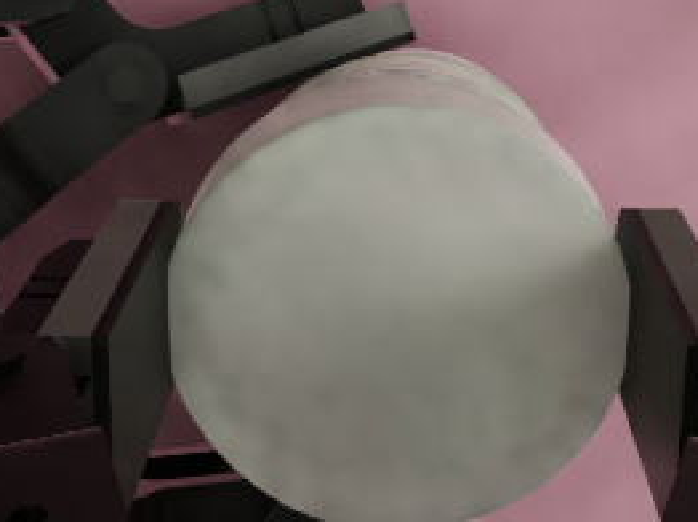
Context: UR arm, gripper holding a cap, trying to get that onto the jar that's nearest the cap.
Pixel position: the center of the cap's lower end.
[396, 279]
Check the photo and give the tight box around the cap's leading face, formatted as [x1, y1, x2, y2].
[179, 71, 612, 470]
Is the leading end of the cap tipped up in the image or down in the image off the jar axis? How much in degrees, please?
Up, 14°
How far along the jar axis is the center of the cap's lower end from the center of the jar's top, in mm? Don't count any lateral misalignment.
Hard to tell when looking along the axis: roughly 0 to 14 mm. A look from the side would settle it.
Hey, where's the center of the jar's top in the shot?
[397, 238]
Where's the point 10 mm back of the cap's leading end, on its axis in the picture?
[394, 317]
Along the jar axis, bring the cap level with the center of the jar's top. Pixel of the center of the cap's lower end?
[396, 266]
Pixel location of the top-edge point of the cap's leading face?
[394, 71]
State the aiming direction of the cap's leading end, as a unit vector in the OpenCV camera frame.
[0.01, -0.24, 0.97]
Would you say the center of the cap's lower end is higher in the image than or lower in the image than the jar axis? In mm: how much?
Lower, 3.6 mm
